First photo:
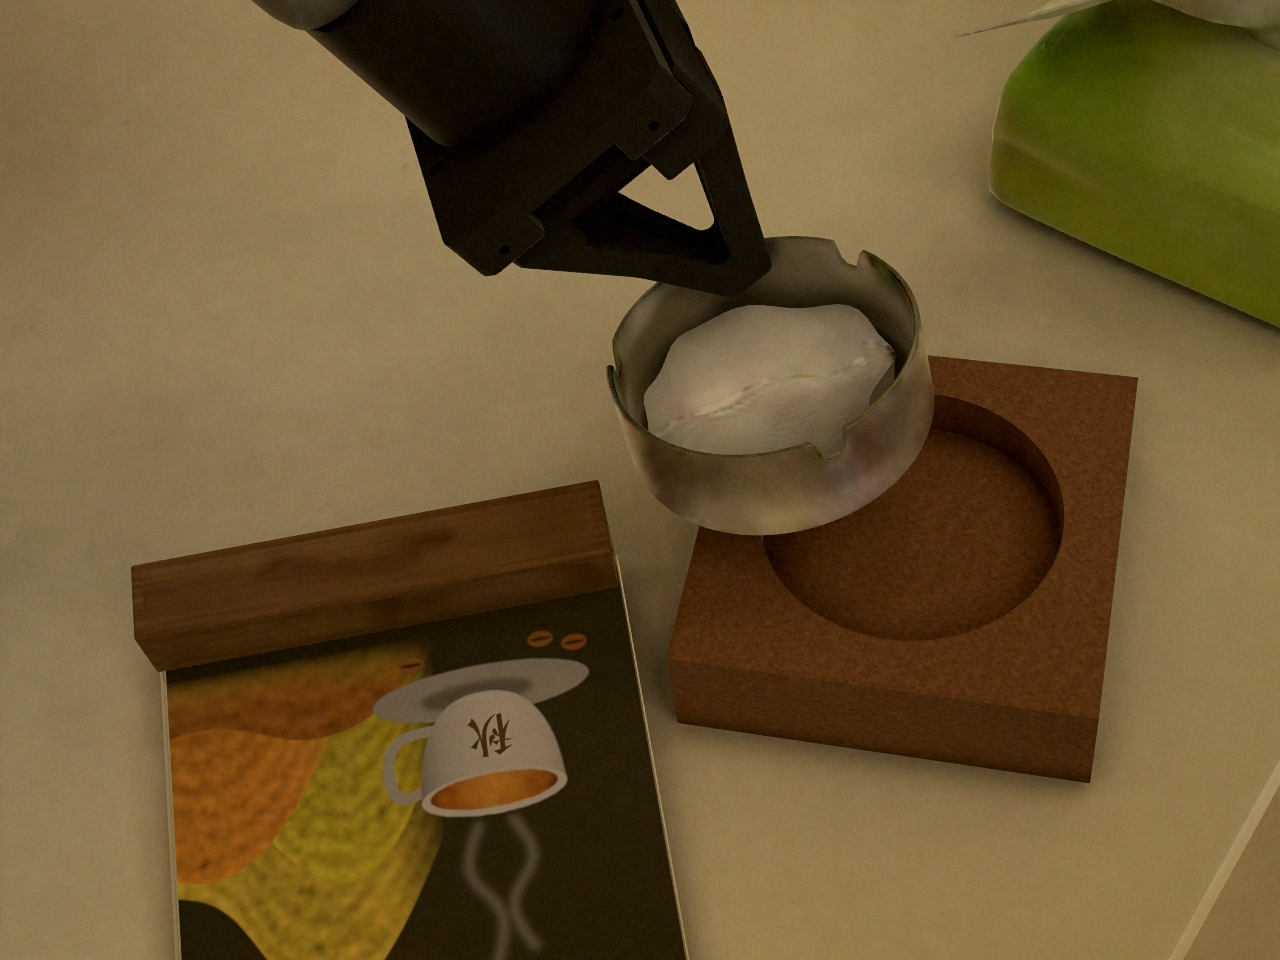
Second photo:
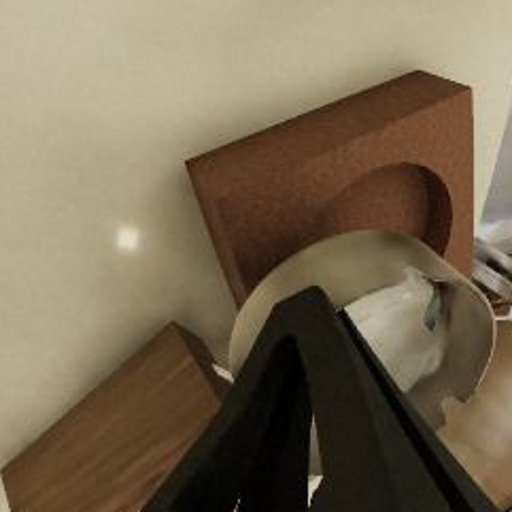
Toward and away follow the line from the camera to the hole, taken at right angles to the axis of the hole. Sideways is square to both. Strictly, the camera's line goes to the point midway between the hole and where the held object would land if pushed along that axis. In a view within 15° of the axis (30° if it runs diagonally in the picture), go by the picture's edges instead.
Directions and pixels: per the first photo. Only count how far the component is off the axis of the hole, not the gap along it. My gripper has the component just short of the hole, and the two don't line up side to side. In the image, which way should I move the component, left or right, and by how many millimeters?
Right, 33 mm

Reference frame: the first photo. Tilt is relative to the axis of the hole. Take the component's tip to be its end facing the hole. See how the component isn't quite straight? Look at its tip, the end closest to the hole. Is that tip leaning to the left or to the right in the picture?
Right

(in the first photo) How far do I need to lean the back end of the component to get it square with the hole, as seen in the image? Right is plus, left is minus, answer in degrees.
7°

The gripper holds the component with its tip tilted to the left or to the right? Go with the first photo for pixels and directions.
The tip is tilted to the right.

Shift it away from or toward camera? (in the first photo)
Toward

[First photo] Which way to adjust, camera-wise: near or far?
Near.

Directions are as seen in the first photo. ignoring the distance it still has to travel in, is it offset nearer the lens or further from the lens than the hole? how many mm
further from the lens, 11 mm

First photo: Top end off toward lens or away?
away

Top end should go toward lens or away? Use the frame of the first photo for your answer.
toward

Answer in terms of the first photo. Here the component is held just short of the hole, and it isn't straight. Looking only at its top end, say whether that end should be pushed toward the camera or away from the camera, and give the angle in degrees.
Toward the camera, 7°
